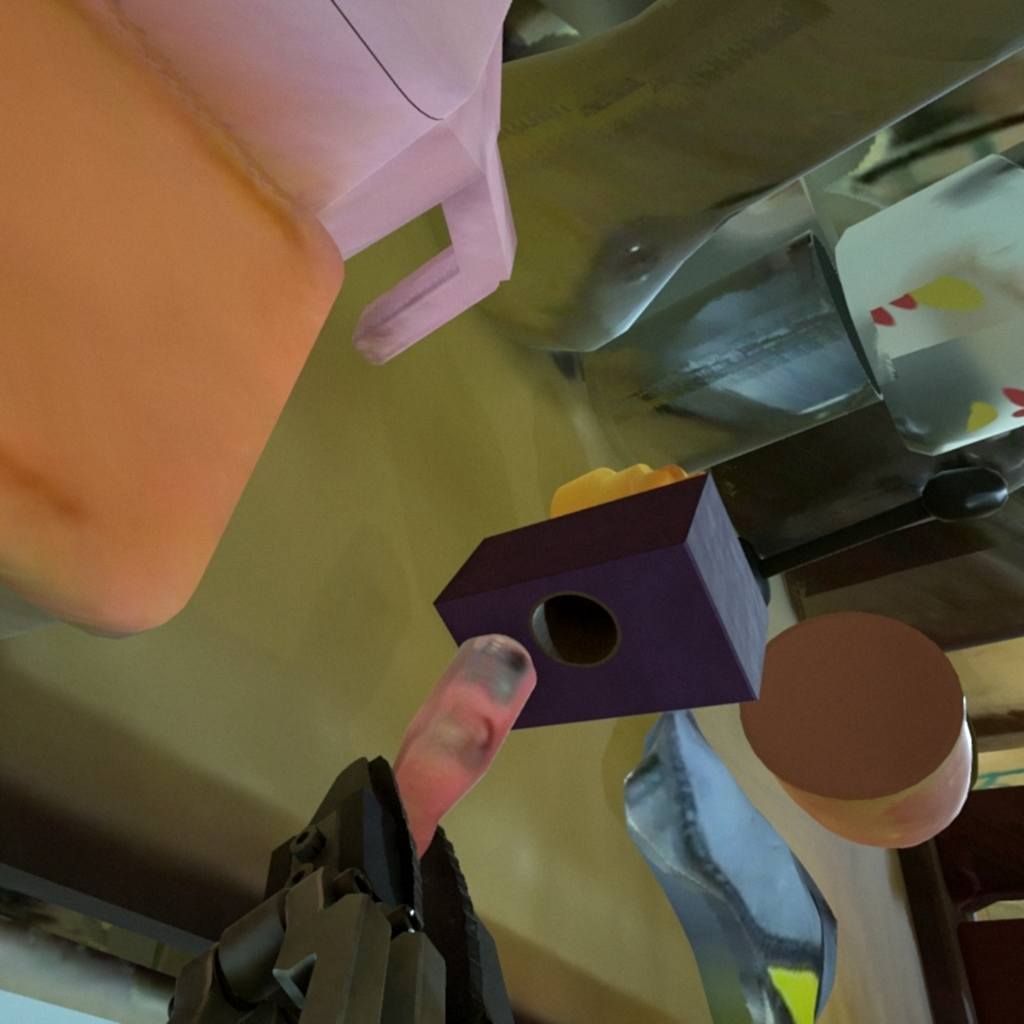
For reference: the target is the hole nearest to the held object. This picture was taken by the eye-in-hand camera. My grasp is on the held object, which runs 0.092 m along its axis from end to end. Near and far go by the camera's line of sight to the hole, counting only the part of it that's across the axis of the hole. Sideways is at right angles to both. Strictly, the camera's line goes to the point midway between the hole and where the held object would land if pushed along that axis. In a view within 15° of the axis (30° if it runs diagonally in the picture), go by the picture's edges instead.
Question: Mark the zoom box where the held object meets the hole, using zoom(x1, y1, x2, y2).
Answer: zoom(340, 520, 720, 900)
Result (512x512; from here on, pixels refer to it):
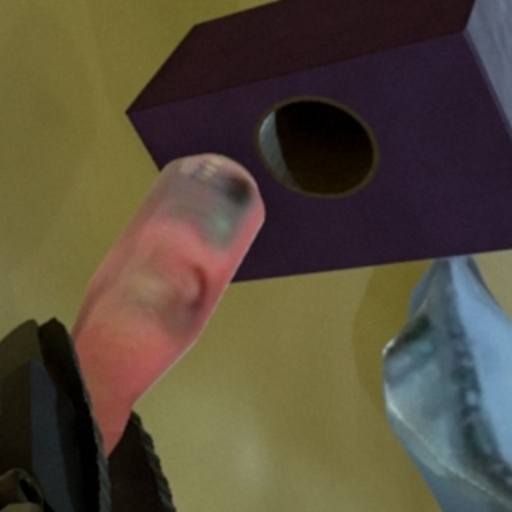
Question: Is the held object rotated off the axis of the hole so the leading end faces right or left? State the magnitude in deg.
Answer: right, 1 degree
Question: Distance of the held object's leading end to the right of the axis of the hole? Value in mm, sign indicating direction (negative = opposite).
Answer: -13.7
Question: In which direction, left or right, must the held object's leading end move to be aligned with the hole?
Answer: right
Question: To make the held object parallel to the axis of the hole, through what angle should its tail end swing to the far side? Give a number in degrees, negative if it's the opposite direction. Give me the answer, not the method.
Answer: -9
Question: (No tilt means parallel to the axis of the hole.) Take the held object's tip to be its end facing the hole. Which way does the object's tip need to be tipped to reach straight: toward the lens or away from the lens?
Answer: Away from the lens, by 9°.
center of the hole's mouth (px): x=316, y=149
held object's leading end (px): x=222, y=180
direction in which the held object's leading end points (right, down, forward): [0.43, -0.57, 0.70]
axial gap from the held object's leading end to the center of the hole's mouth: 17.1 mm
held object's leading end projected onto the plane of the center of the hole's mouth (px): x=252, y=130
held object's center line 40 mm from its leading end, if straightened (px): x=134, y=328
